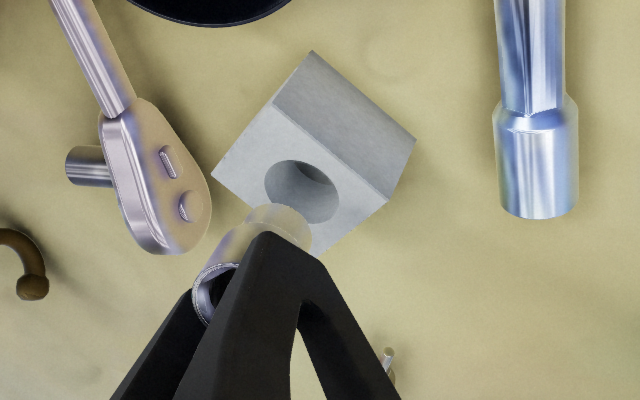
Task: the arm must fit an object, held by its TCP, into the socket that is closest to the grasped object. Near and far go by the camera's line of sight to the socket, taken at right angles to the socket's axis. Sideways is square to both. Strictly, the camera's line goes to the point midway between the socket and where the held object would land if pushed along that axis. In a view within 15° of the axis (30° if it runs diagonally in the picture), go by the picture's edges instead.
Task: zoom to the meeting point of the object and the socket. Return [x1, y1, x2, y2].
[210, 110, 410, 310]
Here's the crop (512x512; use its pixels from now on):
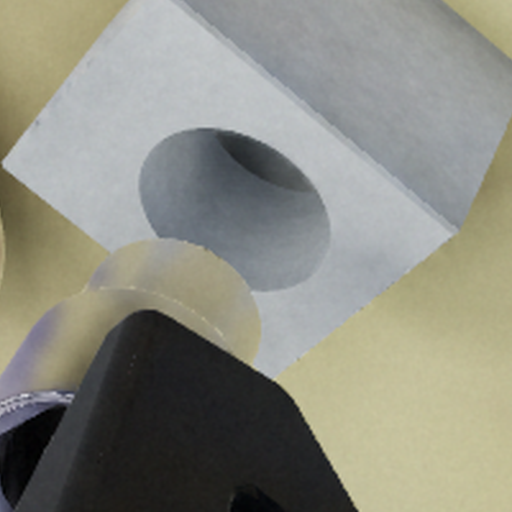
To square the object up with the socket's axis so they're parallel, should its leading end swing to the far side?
no
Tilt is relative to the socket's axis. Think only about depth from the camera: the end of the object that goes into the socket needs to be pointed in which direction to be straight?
Toward the camera
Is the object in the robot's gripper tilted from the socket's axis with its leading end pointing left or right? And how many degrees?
2° left
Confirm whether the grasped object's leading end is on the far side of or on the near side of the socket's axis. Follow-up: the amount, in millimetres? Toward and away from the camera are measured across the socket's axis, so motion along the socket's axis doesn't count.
5.8 mm to the near side
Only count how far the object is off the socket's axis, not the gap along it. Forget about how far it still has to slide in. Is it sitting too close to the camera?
Yes
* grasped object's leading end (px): (173, 317)
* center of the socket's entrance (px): (233, 212)
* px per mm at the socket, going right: 11.4
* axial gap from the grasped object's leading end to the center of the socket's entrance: 19.1 mm
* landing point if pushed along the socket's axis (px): (260, 172)
